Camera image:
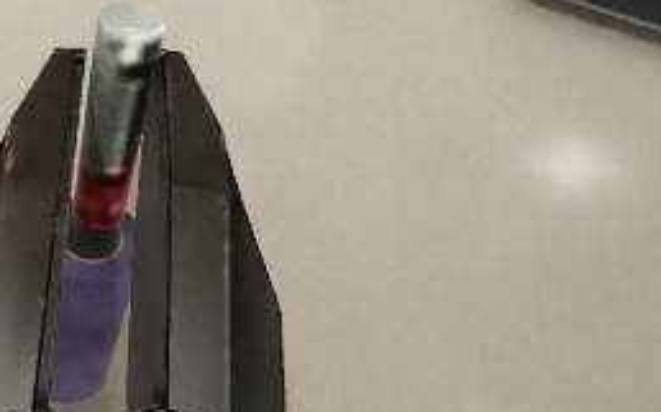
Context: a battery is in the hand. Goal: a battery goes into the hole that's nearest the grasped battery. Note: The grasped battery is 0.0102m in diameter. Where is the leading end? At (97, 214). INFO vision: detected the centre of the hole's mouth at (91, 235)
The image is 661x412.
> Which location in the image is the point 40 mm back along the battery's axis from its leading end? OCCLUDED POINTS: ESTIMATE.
(128, 42)
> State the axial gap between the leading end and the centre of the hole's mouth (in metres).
0.0047 m
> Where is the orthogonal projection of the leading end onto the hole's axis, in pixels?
(94, 220)
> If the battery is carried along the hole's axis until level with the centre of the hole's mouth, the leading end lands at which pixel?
(94, 230)
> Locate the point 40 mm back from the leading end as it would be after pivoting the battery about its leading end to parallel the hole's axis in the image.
(134, 38)
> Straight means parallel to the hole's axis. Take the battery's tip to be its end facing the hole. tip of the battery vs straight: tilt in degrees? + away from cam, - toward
+2°
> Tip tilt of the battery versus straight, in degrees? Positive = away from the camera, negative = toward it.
+2°
